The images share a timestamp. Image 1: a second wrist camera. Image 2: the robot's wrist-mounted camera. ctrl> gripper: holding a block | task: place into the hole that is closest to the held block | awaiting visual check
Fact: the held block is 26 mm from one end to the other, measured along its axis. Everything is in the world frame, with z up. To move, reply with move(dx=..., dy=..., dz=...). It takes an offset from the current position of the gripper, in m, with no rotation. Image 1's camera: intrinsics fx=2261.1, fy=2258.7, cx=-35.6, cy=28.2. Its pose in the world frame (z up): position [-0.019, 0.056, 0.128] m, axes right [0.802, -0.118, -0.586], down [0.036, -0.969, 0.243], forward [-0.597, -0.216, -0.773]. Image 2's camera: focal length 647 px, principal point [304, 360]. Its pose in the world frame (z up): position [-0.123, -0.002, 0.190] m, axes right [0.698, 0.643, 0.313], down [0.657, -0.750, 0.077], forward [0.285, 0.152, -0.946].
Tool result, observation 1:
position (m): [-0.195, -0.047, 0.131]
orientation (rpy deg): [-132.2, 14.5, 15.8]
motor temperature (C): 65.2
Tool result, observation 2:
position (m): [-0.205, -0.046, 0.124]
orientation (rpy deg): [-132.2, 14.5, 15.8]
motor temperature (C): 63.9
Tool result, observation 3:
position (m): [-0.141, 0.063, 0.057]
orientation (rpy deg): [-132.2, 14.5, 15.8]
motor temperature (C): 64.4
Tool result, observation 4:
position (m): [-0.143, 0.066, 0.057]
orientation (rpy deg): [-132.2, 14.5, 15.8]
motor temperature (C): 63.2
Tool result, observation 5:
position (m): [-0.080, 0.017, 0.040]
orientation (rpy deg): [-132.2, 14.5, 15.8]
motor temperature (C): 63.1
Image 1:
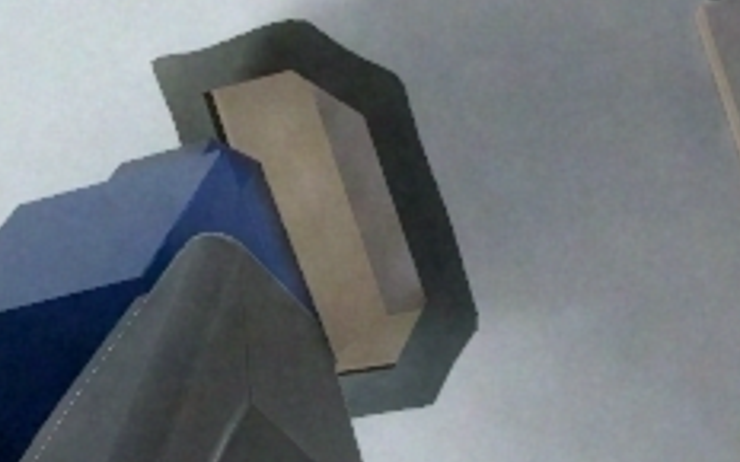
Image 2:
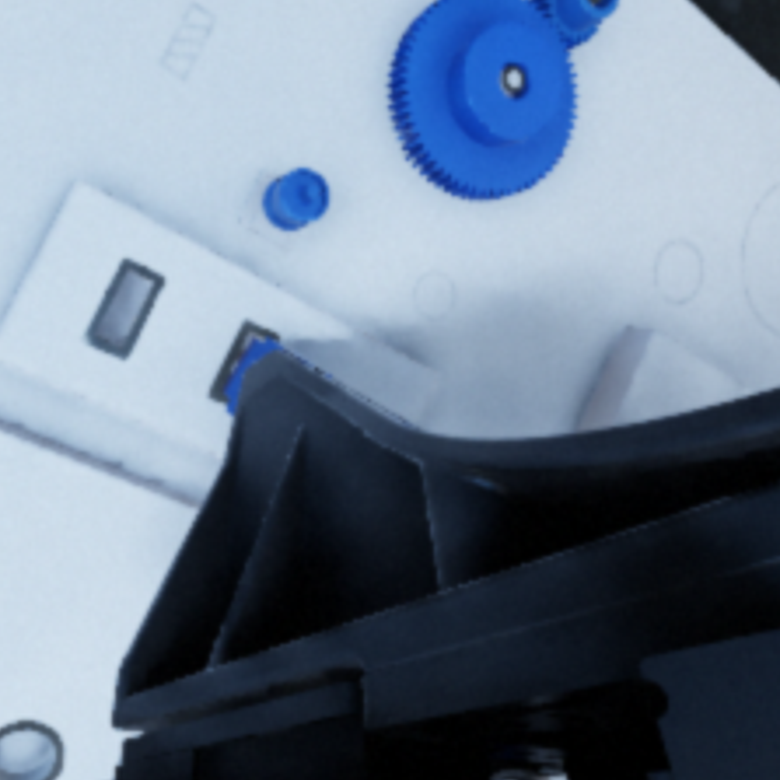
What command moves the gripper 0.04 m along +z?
move(dx=0.000, dy=0.000, dz=0.040)

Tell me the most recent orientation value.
[-132.2, 14.5, 15.8]

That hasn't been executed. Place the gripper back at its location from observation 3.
move(dx=-0.061, dy=0.046, dz=0.017)
